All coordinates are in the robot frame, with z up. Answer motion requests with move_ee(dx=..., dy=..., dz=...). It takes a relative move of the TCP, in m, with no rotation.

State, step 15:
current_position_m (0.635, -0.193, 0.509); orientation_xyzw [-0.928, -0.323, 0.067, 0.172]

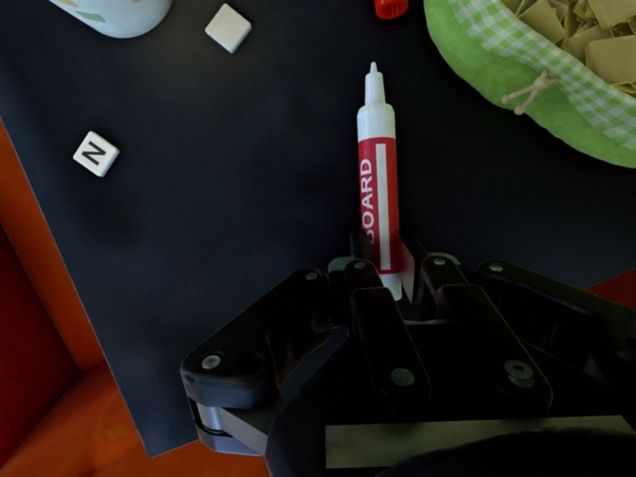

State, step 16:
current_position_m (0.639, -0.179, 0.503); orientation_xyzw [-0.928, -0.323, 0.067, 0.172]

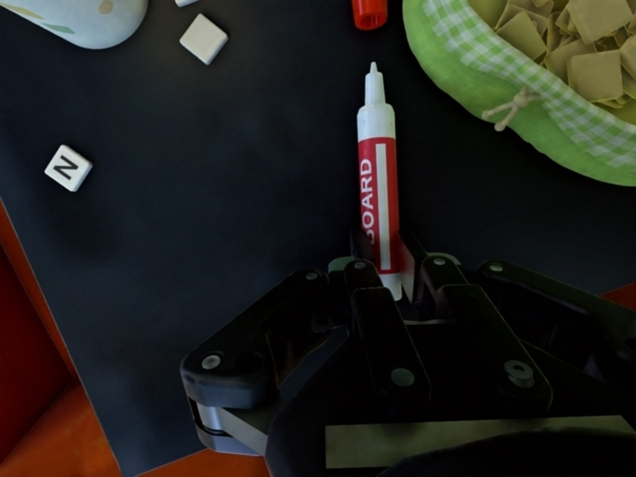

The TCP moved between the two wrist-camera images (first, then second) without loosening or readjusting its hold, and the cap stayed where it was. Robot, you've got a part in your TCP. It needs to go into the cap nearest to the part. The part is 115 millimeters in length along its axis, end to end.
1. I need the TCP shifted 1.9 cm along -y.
move_ee(dx=0.000, dy=-0.019, dz=0.000)
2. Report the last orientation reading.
[-0.928, -0.323, 0.067, 0.172]
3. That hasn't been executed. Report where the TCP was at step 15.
(0.635, -0.193, 0.509)
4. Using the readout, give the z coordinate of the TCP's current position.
0.503
